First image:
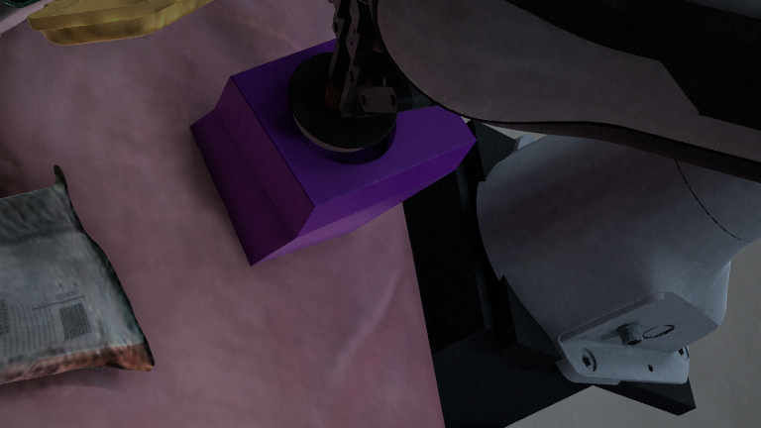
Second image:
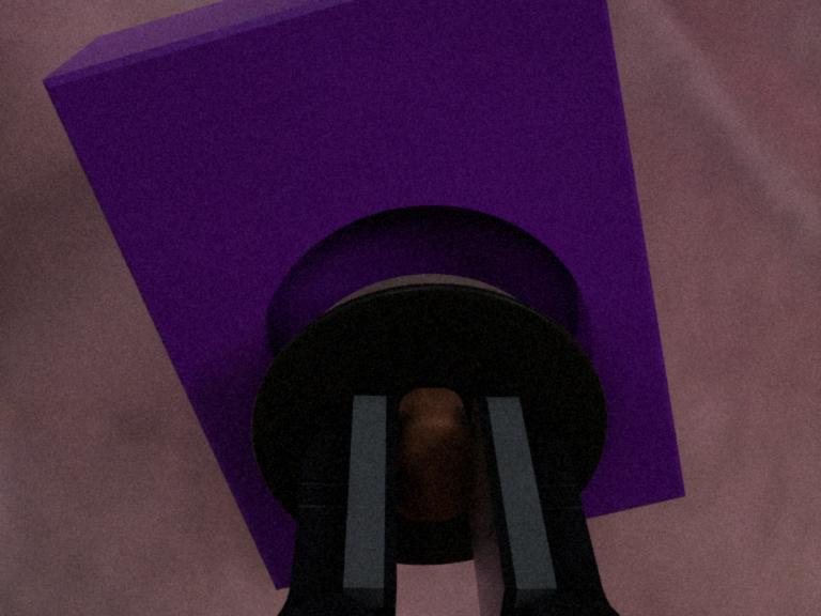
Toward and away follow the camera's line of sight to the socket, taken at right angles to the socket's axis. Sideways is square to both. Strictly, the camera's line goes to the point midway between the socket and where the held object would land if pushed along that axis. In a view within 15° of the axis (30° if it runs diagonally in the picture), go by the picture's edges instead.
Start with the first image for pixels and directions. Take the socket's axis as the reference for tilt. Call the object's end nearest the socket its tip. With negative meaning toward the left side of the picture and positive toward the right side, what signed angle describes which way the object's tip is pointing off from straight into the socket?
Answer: +3°

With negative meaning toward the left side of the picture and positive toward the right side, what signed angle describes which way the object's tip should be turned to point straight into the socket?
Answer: -3°

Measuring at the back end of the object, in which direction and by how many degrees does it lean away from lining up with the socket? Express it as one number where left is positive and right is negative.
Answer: +3°

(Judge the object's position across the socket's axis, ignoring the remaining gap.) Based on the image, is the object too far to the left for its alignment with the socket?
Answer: Yes

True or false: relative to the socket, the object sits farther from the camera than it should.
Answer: False

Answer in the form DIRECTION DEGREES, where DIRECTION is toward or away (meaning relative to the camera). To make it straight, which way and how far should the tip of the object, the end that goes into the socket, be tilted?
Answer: toward 2
